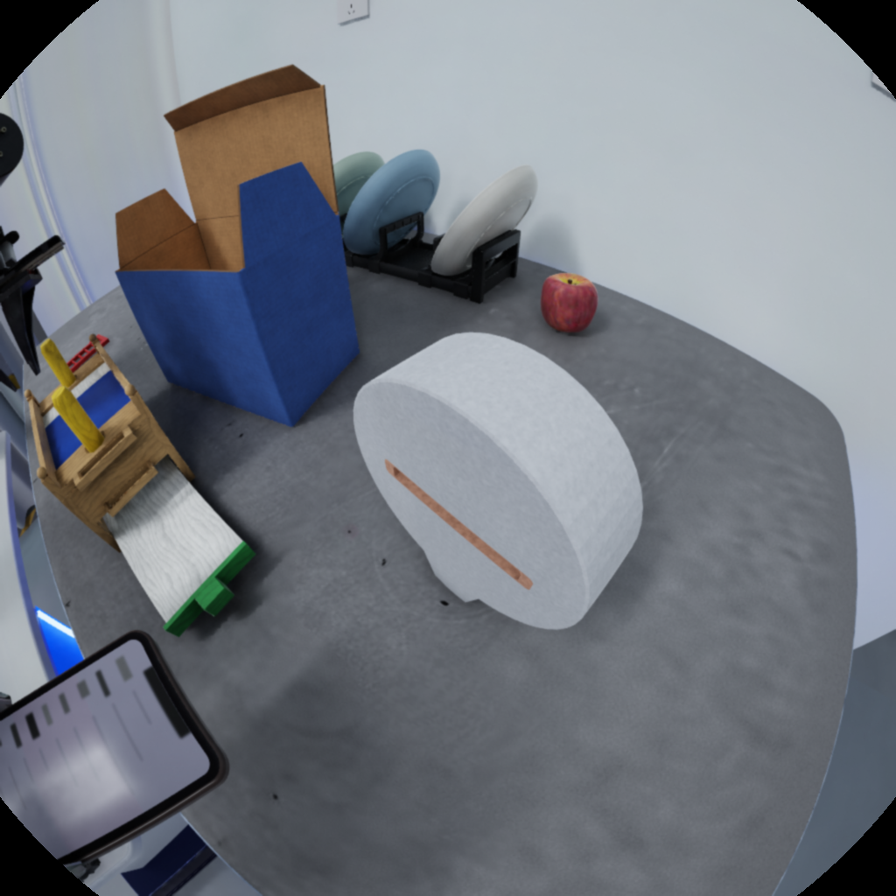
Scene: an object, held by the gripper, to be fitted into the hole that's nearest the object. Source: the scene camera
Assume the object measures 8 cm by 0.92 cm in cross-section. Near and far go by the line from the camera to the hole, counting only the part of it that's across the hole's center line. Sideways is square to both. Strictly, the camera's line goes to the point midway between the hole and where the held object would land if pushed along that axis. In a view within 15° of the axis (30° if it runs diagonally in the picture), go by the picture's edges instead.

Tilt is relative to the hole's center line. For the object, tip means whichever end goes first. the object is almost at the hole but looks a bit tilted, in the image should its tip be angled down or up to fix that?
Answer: its tip should be angled up.
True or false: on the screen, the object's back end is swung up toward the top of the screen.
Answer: True
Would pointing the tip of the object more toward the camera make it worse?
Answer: No
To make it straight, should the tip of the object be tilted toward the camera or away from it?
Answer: The tip should be tilted 14° toward the camera.
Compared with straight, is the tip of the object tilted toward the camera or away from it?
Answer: The tip is tilted 14° away from the camera.
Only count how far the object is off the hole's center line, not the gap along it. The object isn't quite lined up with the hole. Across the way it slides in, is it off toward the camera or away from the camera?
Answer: away
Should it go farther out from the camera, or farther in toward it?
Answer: Farther in toward the camera, 2.1 mm.
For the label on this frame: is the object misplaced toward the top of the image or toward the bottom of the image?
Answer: Top
